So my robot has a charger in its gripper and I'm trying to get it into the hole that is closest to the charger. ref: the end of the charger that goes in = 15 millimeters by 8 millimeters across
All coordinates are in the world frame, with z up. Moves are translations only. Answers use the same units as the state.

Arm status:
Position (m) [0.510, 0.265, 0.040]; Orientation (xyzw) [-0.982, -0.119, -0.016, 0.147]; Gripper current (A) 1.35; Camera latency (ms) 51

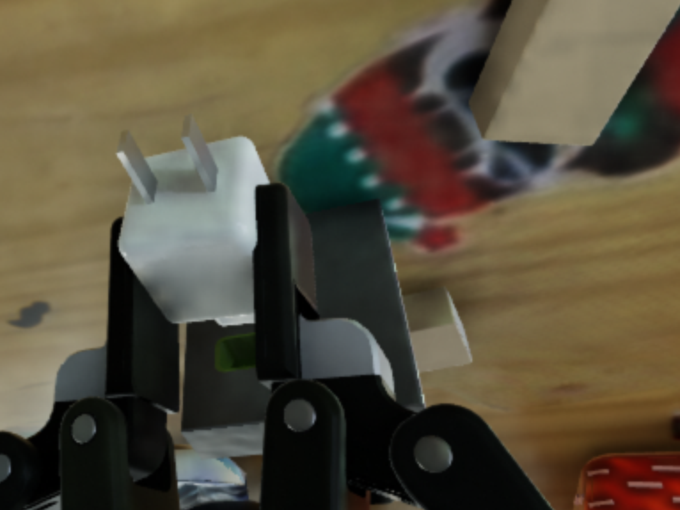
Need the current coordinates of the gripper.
[0.510, 0.265, 0.040]
